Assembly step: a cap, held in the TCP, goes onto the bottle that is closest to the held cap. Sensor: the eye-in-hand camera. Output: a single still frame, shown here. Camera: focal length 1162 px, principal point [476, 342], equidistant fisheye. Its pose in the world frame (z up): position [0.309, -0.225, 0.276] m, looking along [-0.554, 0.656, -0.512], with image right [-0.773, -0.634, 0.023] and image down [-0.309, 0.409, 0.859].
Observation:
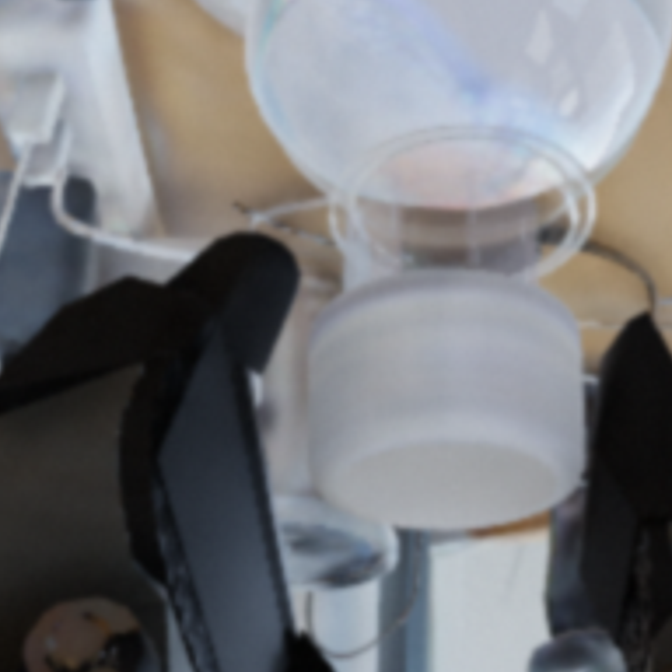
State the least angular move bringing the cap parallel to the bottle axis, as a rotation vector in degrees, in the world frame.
[1, 1, 0]
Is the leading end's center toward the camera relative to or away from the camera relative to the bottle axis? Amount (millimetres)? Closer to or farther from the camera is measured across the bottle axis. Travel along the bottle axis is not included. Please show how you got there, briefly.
Leading end at [444, 340], bottle at [444, 318]
Gap along the axis ≈ 7.4 mm
Pushed straight on, it lands at [444, 285]
Its miss has a component of 33.3 px toward the camera
Scale that way ≈ 4.67 px/mm
Offset = 33.3 / 4.67 = 7.1 mm
=> 7.1 mm toward
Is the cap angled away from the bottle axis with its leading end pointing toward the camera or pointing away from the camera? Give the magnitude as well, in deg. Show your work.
If it were straight, the cap would be seen about 59° from end-on
It's seen about 61° from end-on
Its tail end leans 61 - 59 = 2° away from the camera, so its leading end points toward the camera
=> 2 degrees toward
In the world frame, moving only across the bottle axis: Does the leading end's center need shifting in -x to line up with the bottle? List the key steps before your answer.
Move right ≈ 0.0 mm, along [-0.78, -0.62, 0.00]
Move away from the camera ≈ 7.1 mm, along [-0.62, 0.78, 0.00]
x: 0.0 × -0.78 + 7.1 × -0.62 = -4.4 mm
=> yes
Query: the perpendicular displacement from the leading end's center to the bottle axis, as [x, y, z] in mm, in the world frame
[-4.4, 5.6, 0.0]
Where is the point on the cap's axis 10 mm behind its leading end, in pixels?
[445, 422]
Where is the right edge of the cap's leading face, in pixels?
[579, 338]
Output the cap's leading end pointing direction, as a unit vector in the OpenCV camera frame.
[-0.03, -0.87, 0.49]
